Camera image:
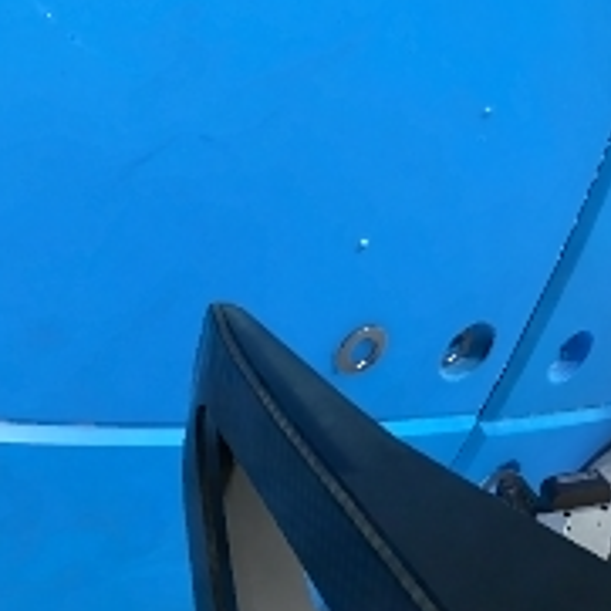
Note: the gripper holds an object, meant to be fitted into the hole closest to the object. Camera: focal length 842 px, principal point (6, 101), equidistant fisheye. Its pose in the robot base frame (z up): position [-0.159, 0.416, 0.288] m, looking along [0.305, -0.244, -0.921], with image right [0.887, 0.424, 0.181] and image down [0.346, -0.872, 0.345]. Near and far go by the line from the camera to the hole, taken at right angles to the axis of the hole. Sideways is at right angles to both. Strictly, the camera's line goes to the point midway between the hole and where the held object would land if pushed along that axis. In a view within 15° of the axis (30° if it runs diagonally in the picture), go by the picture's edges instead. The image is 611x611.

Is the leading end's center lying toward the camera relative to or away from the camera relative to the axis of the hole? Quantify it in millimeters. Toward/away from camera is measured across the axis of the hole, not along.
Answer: Unclear from this view: probably between 16.0 mm toward and 8.0 mm away. I'd look again from closer, or from another side.
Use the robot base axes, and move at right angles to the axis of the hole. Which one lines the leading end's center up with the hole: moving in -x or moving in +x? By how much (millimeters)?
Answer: Can't tell exactly from this view: probably between 0.0 mm and 20.0 mm +x. A closer look or another angle would help.
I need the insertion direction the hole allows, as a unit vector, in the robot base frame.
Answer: [0.00, 0.00, -1.00]
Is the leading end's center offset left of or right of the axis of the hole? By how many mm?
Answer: Hard to tell from this view: probably between 10.0 mm left and 1.0 mm right. I'd look again from closer, or from another side.
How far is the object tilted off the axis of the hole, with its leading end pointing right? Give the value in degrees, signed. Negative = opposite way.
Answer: 11
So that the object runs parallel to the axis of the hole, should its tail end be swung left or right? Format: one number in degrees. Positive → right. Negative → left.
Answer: 11
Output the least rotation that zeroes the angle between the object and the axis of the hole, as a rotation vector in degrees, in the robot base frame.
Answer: [-7, 13, 0]
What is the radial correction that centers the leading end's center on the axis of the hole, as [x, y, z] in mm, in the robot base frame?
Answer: [5.3, -0.7, 0.0]
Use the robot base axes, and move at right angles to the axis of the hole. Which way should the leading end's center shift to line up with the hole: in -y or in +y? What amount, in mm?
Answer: Can't tell exactly from this view: probably between 10.0 mm -y and 1.0 mm +y. A closer look or another angle would help.
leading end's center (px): (499, 484)
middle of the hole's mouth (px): (499, 481)
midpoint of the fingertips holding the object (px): (508, 483)
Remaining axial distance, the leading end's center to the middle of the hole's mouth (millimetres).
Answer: Hard to tell from this far: about 0 to 30 mm. A closer look would settle it.
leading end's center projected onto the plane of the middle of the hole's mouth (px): (495, 480)
